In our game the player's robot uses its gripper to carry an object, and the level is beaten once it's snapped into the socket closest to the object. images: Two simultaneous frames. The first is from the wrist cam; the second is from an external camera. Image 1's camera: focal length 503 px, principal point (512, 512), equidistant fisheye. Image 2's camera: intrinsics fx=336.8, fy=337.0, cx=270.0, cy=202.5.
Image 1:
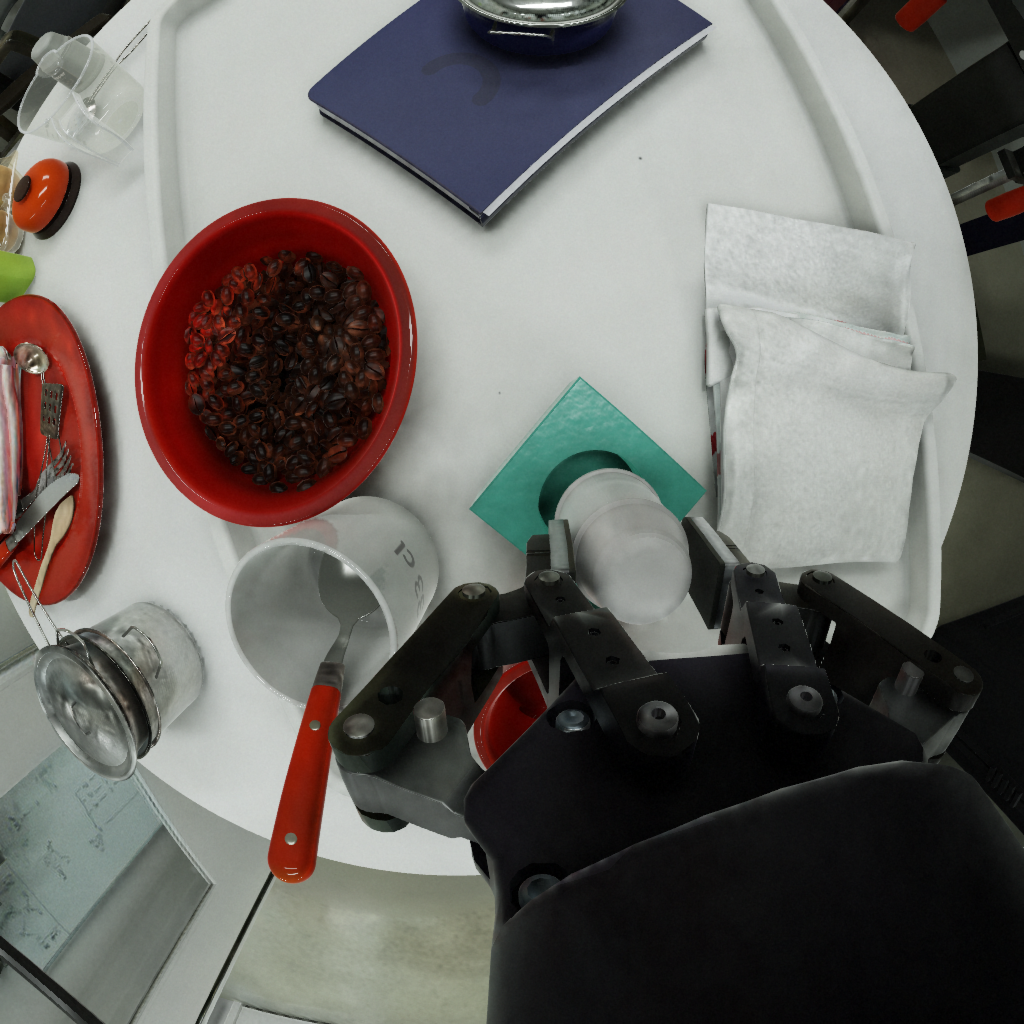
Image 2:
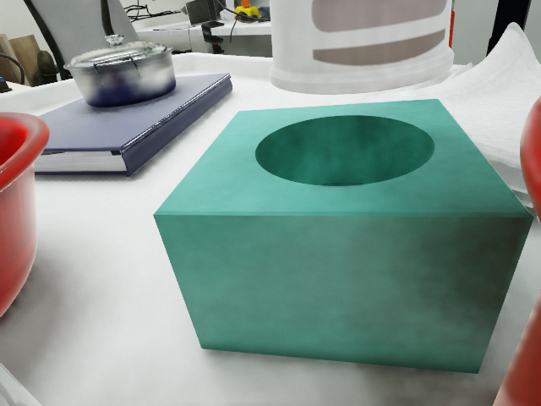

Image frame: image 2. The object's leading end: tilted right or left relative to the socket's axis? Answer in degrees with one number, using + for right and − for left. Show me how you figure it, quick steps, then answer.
Leading end at (355, 69)
10 mm back along its center line: (355, 27)
If it were straight, that would be at (356, 27)
The difference has a component of 0.5 px left
At about 4.18 px/mm, that's 0.5 / 4.18 = 0.1 mm
Its tail end leans asin(0.1 / 10) = 1° that way, so its leading end points right
=> +1
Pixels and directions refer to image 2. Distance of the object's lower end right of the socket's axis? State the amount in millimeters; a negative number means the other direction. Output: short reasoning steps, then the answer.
Leading end at (355, 69), socket at (340, 143)
Gap along the axis ≈ 20.6 mm
Pushed straight in, it lands at (354, 142)
Its miss has a component of 14.2 px right
Scale that way ≈ 3.45 px/mm
Offset = 14.2 / 3.45 = 4.1 mm
=> +4.1
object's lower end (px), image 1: (609, 523)
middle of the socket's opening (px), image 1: (595, 507)
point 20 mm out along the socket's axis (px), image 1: (601, 516)
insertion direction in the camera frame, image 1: [0.03, -0.20, 0.98]
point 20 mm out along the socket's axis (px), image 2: (339, 73)
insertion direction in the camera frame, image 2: [0.12, 0.84, 0.53]
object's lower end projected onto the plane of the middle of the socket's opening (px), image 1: (602, 512)
